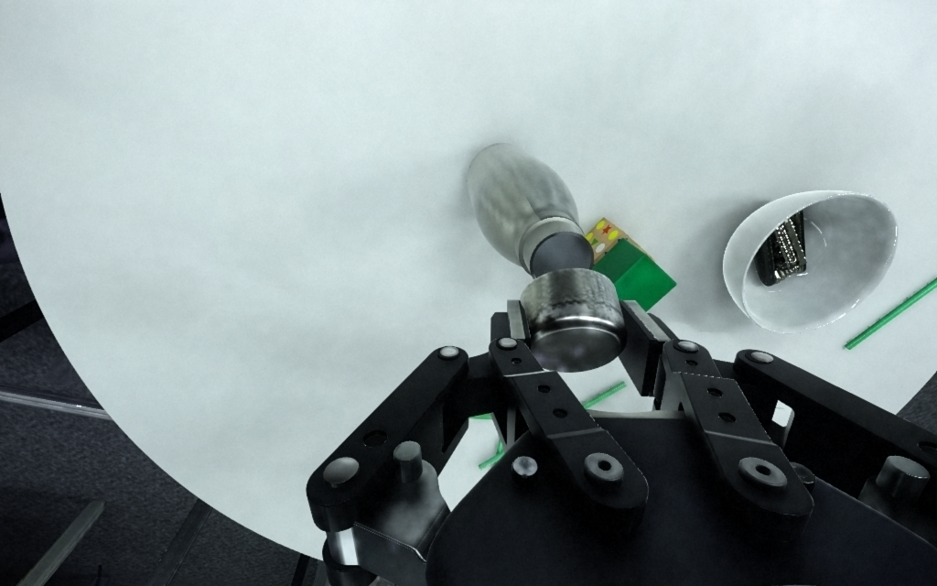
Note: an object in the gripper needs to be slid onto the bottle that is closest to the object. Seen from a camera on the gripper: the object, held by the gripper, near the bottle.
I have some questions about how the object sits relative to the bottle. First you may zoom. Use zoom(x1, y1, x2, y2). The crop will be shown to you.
zoom(470, 210, 650, 390)
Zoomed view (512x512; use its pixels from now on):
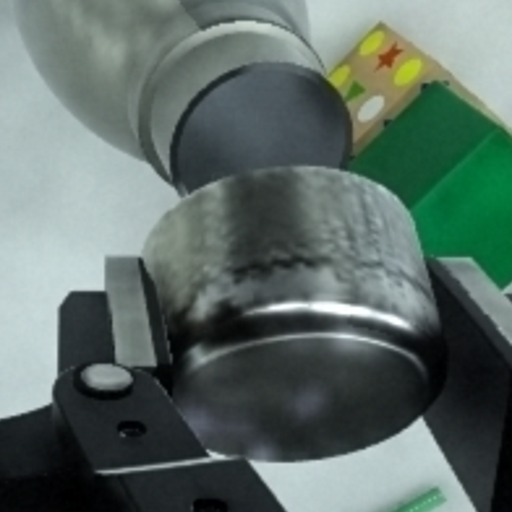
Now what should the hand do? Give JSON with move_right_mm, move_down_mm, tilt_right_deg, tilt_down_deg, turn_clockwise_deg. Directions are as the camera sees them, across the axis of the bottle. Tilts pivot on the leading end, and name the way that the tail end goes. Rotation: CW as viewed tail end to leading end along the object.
{"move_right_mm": 6.7, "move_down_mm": -3.1, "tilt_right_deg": 5, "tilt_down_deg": -24, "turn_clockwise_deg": 0}
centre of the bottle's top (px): [261, 150]
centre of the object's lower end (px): [273, 249]
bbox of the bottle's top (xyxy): [169, 61, 352, 232]
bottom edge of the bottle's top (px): [251, 234]
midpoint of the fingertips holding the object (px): [269, 316]
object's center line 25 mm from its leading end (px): [297, 394]
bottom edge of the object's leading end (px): [252, 325]
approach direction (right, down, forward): [-0.06, -0.44, 0.90]
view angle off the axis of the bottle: 27 degrees
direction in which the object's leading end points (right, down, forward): [0.03, -0.77, 0.64]
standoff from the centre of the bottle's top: 31.5 mm
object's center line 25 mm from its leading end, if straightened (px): [330, 337]
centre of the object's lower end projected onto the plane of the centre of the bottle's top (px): [221, 167]
